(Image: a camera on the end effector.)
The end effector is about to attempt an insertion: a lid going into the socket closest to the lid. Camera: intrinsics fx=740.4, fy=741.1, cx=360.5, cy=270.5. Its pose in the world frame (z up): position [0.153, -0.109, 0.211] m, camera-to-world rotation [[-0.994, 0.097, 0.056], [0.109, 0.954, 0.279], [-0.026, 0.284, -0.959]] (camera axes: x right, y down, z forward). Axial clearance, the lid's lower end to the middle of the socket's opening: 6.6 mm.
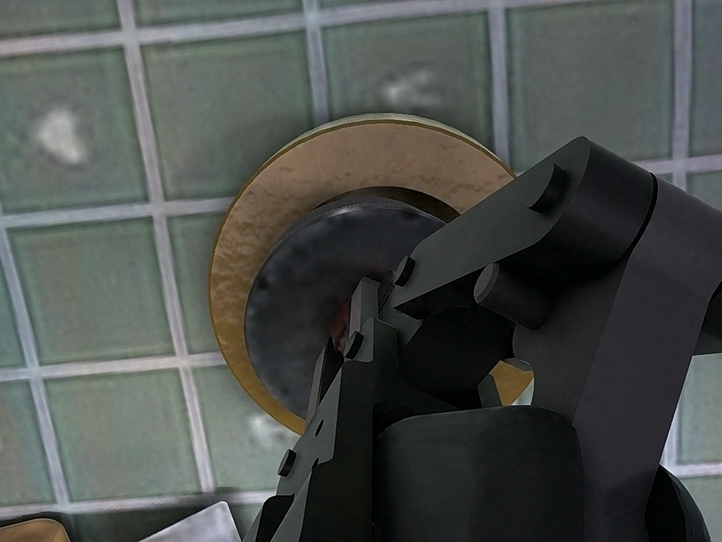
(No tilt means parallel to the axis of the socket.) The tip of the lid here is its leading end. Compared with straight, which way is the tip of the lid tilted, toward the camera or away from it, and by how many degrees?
Toward the camera, 6.8°
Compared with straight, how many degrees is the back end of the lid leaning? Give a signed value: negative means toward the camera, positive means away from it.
+6.8°
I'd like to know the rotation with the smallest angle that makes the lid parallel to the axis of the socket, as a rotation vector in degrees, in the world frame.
[8, 8, 0]
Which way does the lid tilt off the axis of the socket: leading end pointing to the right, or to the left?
Left
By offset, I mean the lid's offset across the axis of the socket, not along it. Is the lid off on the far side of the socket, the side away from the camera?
No
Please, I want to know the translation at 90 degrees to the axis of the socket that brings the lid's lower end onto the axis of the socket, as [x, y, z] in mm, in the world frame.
[-5.0, 3.4, 0.0]
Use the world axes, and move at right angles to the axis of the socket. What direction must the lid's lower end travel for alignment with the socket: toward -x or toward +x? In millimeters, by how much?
5 mm -x
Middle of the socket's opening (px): (383, 299)
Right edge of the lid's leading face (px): (465, 293)
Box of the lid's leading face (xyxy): [256, 196, 465, 387]
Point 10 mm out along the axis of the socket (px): (383, 312)
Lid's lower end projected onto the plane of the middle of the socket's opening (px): (363, 289)
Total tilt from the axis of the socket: 11.4°
